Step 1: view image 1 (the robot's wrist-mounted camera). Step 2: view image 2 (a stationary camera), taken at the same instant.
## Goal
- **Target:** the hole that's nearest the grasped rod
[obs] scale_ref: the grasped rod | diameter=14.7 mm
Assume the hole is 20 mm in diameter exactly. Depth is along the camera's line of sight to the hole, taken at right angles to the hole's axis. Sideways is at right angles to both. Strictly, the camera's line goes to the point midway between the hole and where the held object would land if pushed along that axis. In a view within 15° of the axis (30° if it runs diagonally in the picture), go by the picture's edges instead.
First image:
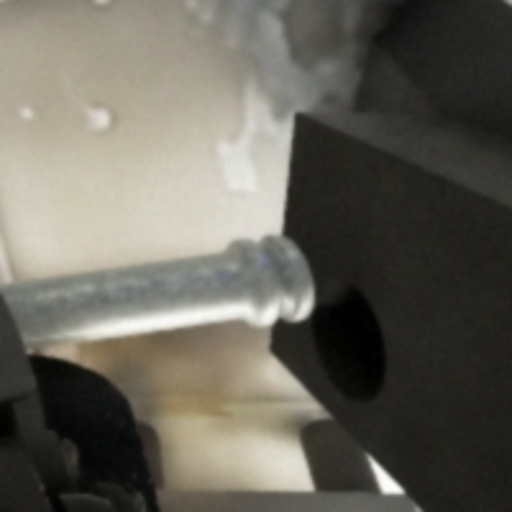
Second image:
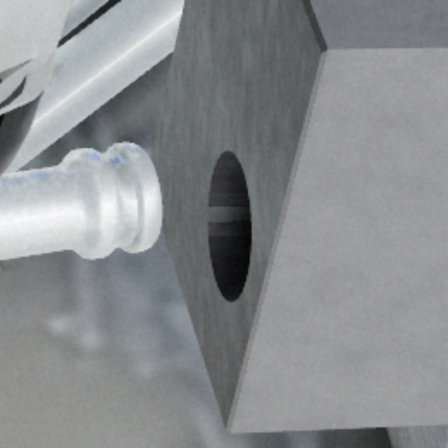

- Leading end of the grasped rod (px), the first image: (293, 275)
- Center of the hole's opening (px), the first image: (346, 339)
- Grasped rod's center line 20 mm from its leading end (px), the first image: (184, 291)
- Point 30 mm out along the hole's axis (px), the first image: (183, 339)
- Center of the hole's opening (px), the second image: (229, 226)
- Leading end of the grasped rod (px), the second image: (142, 195)
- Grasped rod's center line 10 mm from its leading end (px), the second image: (73, 206)
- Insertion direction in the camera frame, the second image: [0.96, -0.04, 0.26]
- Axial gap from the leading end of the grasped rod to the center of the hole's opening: 9 mm
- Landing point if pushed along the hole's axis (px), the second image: (207, 193)
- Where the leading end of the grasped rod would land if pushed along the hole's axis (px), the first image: (340, 276)

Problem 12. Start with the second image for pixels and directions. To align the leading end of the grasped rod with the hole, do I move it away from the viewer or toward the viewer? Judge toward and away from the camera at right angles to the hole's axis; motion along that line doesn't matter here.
Toward

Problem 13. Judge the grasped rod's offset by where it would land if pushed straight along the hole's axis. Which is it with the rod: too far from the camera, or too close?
Too far from the camera, 10 mm.

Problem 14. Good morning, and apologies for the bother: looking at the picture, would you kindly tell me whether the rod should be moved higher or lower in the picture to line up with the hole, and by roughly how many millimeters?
Lower, by 4 mm

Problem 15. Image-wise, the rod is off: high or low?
High

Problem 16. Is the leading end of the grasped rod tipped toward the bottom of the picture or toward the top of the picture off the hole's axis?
Up

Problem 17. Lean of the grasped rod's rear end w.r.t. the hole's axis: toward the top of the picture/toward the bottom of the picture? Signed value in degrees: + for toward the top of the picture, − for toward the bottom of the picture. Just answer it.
-7

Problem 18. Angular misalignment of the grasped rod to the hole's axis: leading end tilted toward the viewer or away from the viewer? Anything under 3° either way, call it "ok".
Away

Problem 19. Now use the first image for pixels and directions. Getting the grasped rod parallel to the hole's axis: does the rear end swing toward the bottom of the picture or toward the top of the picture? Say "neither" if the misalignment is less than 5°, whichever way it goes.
Up

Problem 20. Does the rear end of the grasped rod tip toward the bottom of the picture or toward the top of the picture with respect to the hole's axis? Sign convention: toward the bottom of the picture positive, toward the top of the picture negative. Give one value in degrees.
8
